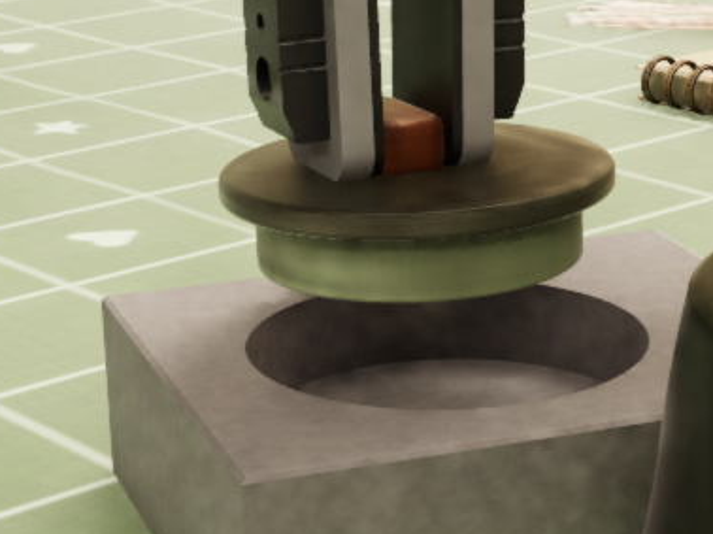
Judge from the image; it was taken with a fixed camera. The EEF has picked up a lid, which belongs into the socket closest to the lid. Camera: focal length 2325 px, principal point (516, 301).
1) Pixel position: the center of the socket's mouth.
(447, 338)
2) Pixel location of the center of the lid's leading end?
(420, 256)
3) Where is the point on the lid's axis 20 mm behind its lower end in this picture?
(415, 126)
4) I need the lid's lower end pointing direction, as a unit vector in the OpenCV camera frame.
[0.03, 0.96, 0.29]
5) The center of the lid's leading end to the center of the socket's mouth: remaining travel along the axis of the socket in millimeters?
11.0 mm
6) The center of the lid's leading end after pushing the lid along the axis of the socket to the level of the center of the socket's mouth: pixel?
(422, 324)
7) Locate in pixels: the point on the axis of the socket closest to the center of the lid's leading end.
(446, 268)
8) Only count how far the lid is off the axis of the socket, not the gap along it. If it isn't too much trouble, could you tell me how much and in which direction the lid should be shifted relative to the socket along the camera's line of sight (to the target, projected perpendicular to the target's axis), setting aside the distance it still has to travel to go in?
6.9 mm toward the camera
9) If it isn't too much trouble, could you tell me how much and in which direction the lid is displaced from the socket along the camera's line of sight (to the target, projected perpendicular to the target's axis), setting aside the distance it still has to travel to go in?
6.9 mm away from the camera
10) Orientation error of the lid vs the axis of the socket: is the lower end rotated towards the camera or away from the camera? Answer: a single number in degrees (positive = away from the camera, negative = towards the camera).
-0.9
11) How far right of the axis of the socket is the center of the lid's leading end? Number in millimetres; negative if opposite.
-3.8
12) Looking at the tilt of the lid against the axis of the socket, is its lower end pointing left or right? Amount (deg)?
Right, 1.2°
